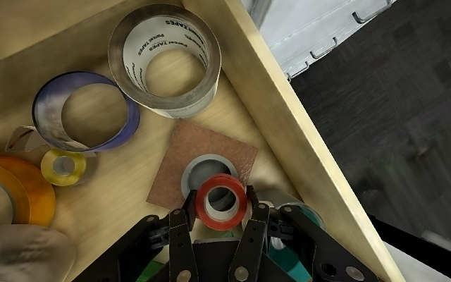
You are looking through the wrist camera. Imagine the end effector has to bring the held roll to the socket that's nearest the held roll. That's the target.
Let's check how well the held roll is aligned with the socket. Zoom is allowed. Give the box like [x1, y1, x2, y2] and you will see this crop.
[150, 130, 300, 280]
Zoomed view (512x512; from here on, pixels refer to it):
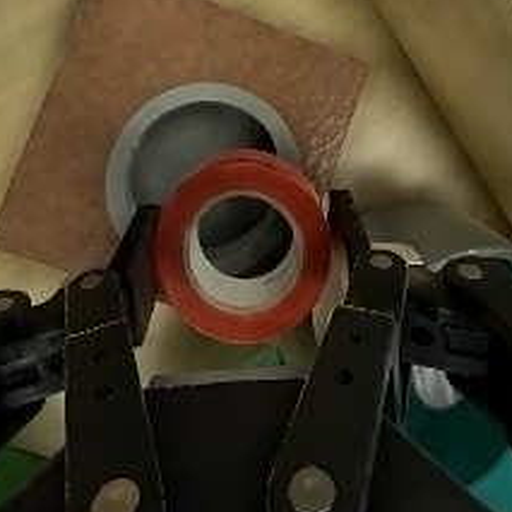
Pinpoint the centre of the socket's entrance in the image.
(205, 181)
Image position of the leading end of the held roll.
(245, 229)
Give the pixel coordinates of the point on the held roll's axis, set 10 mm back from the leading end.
(244, 240)
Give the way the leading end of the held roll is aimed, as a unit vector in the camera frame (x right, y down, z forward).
[0.02, 0.05, 1.00]
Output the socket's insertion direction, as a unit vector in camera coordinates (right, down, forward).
[-0.11, 0.02, 0.99]
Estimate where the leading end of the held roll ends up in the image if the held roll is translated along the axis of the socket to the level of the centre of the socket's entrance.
(244, 224)
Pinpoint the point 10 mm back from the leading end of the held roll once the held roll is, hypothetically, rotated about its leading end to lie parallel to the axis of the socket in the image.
(248, 241)
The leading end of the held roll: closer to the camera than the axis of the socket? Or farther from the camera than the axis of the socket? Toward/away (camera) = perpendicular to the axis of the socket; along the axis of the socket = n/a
Farther
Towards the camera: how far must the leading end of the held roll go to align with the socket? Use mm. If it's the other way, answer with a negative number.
+17.2
